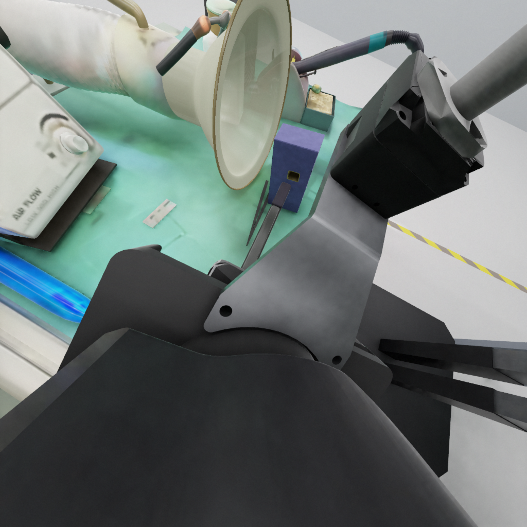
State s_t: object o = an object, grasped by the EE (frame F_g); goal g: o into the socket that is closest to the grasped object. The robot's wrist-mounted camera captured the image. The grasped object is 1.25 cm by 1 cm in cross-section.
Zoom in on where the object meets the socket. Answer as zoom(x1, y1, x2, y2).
zoom(240, 140, 340, 240)
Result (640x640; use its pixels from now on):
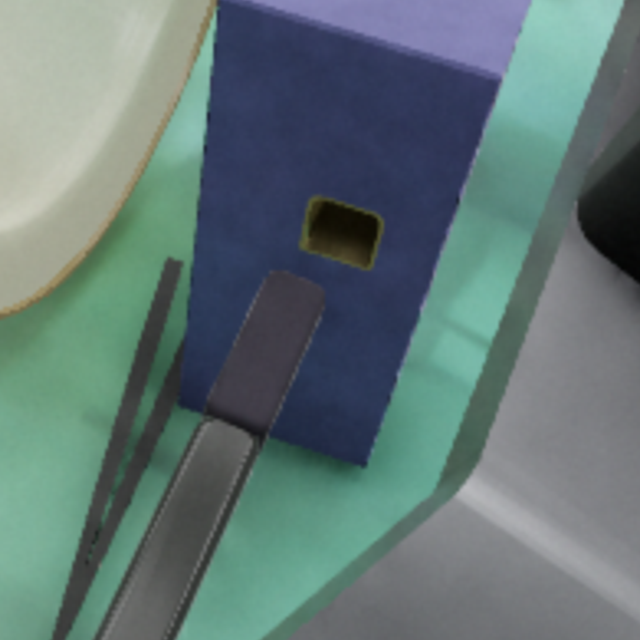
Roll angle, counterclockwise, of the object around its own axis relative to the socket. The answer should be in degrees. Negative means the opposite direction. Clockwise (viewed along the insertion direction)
-7
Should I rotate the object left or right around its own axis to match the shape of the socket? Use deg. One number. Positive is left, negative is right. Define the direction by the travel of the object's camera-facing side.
7
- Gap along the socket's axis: 24.3 mm
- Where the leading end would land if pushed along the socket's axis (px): (332, 210)
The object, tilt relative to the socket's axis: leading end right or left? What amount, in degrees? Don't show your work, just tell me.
Right, 1°
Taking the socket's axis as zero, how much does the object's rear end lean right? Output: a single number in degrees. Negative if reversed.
-1
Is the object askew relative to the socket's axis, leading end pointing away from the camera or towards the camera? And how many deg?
Away, 1°
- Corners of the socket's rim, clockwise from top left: (313, 196), (382, 218), (368, 267), (302, 247)
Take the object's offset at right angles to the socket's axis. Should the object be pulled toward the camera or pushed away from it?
pushed
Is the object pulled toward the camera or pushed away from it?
pulled
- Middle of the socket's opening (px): (341, 232)
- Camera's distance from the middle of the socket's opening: 25.5 cm
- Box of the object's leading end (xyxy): [261, 261, 331, 324]
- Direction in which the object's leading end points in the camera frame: [0.37, -0.85, 0.38]
